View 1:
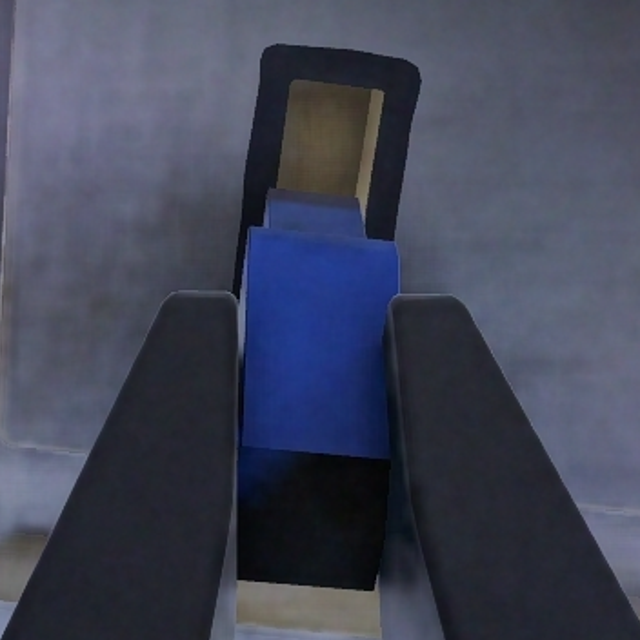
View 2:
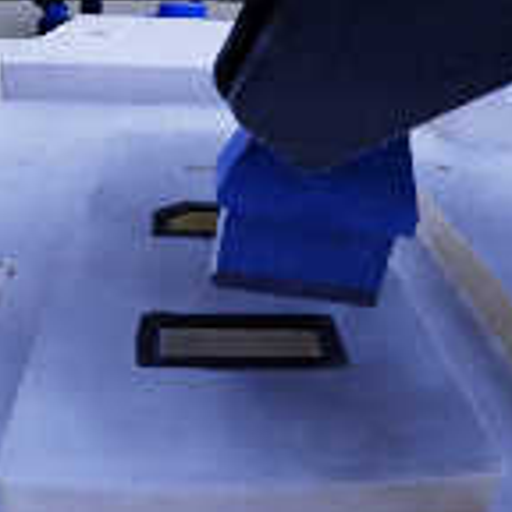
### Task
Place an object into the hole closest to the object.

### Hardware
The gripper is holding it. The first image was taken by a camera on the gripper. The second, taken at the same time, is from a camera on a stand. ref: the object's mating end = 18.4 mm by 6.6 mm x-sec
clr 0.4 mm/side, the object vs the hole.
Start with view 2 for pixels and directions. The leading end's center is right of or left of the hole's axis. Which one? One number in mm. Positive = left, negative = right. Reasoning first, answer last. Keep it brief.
Leading end at [292, 284], hole at [239, 339]
Gap along the axis ≈ 8.3 mm
Pushed straight in, it lands at [286, 345]
Its miss has a component of 46.8 px right
Scale that way ≈ 8.41 px/mm
Offset = 46.8 / 8.41 = 5.6 mm
So: -5.6
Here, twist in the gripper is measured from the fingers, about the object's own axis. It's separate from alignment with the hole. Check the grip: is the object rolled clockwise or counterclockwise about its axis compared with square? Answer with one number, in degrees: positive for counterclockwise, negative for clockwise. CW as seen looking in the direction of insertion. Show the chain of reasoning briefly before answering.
Across its leading end, its midline runs from [211, 273] to [368, 294]
Square in the fingers, that would run from [212, 277] to [366, 291]
So it's rolled about 6° clockwise
So: -6
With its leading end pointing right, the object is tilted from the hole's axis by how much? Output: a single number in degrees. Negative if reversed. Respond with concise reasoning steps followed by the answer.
Leading end at [292, 284]
10 mm back along its center line: [311, 202]
If it were straight, that would be at [300, 202]
The difference has a component of 11.8 px right
At about 9.3 px/mm, that's 11.8 / 9.3 = 1.3 mm
Its tail end leans asin(1.3 / 10) = 7° that way, so its leading end points left
So: -7
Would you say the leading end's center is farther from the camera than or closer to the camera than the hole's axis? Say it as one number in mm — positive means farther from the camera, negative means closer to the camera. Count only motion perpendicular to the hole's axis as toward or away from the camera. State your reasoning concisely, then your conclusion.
View 2: leading end at [292, 284], hole at [239, 339]
View 1: leading end at [297, 304], hole at [320, 204]
Let g be the gap along the axis, d the offset away from view 2's camera, and s the offset to the right in view 2
s ≈ 5.6 mm
In view 2 it looks 6.5 mm out along the axis: 0.84 g + 0.54 d - 0.02 s = 6.5
In view 1 it looks -2.6 mm across the axis (right is positive): 0.93 d - 0.37 s = -2.6
Solving: g = 8.2 mm, d = -0.6 mm
So: -0.6
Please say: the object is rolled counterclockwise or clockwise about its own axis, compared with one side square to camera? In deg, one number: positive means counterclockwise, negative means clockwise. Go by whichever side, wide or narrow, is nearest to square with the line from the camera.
13
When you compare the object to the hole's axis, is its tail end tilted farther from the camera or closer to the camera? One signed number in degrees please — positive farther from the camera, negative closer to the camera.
3
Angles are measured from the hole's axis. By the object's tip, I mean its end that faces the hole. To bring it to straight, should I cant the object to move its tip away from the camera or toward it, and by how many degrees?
Tip away from the camera, 3°
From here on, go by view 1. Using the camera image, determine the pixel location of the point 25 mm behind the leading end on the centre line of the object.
[310, 514]
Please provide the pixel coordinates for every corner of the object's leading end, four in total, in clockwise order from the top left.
[267, 187], [359, 197], [324, 410], [240, 402]
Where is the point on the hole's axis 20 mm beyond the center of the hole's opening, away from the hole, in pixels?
[331, 295]
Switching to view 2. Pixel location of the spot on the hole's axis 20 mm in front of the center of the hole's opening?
[249, 181]
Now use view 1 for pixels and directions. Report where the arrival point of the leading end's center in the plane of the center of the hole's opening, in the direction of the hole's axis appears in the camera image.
[295, 267]
